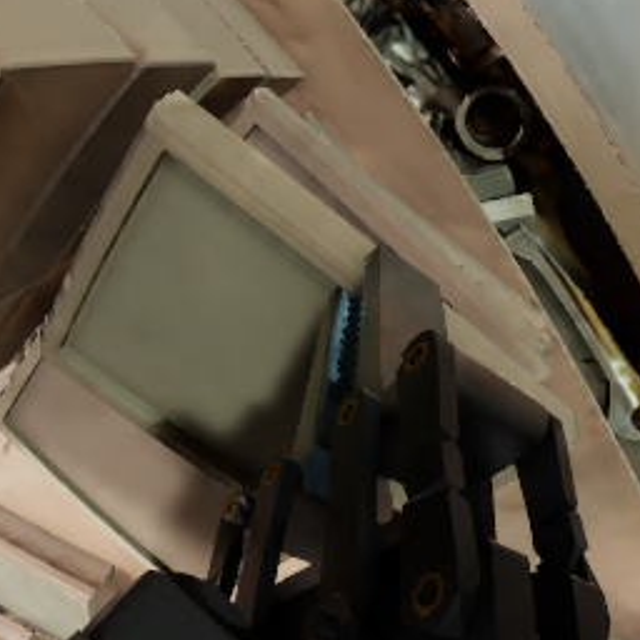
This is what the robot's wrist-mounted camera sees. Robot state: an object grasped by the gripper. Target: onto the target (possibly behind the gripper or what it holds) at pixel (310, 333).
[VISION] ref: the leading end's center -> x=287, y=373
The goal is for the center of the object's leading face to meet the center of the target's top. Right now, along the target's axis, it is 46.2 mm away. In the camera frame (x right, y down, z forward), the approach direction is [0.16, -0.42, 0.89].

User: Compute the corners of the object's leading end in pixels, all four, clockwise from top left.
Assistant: x=176, y=88, x=579, y=417, x=363, y=545, x=50, y=332
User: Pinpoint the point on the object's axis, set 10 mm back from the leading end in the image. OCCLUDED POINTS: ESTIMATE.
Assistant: x=279, y=390
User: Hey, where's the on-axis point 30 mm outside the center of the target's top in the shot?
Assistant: x=291, y=363
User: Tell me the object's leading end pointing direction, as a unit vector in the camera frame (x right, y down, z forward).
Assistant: [0.17, -0.60, 0.79]
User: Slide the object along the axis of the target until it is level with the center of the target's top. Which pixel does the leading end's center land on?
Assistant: x=318, y=324
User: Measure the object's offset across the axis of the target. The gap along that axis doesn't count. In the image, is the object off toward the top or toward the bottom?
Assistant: Top
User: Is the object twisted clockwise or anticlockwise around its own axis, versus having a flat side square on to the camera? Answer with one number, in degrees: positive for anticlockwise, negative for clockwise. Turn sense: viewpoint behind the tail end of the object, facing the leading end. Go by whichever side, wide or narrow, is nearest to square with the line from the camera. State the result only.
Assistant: -16.0
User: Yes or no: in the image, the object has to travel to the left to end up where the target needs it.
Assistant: Yes
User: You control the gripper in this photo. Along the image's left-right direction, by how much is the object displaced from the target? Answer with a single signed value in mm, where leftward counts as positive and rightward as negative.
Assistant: -3.6 mm
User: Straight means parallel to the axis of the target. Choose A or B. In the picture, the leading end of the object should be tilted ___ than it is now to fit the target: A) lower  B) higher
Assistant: A
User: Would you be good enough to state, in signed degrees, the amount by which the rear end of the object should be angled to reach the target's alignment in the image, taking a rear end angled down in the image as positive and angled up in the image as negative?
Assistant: -11.6°
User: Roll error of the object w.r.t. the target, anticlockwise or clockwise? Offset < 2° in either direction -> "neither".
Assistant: neither
